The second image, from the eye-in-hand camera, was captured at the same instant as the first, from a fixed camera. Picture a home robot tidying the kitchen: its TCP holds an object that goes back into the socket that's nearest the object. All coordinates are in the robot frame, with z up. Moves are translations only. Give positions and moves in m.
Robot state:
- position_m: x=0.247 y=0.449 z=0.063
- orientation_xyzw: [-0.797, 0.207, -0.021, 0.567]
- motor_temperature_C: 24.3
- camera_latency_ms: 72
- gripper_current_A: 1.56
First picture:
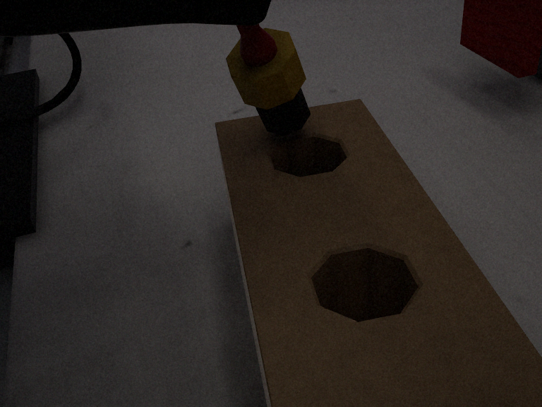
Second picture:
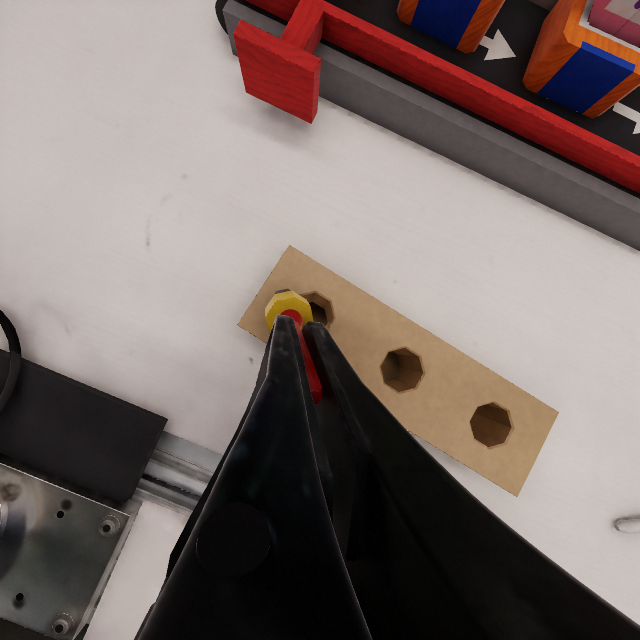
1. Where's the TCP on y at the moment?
0.449 m
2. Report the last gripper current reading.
1.56 A
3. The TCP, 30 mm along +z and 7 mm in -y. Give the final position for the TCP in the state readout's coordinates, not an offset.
x=0.247 y=0.442 z=0.093
